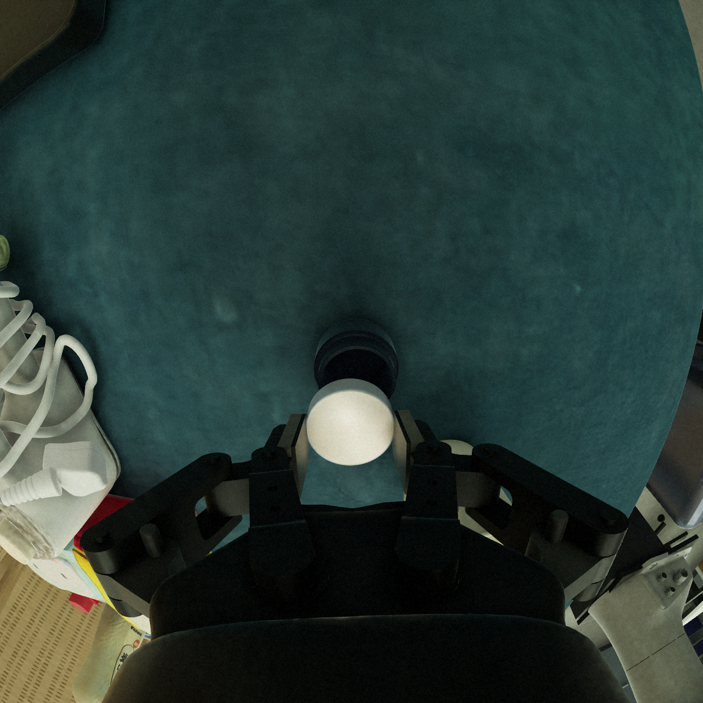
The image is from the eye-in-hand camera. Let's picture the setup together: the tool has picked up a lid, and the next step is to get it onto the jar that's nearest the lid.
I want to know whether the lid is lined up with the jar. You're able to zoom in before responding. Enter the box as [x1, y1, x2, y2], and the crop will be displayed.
[270, 300, 460, 490]
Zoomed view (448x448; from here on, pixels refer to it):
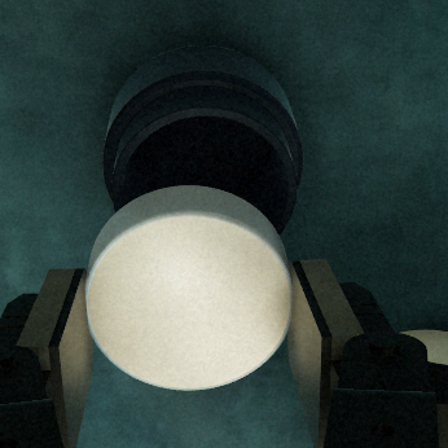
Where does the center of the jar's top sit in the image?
(204, 193)
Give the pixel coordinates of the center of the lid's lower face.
(188, 276)
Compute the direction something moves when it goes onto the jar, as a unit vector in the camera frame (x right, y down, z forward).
[-0.01, -0.39, 0.92]
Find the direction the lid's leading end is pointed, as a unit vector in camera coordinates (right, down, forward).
[-0.02, -0.32, 0.95]
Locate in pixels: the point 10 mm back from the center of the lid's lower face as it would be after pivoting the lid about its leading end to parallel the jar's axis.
(188, 305)
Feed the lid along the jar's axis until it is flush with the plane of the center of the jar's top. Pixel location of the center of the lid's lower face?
(188, 269)
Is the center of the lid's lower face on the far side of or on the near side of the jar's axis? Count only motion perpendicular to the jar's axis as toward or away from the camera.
far side
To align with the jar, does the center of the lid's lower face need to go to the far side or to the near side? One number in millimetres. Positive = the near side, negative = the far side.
17.5
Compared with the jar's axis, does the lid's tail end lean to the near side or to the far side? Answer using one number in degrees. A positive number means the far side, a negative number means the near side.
-4
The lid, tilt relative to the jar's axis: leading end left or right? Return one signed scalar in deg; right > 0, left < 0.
-1
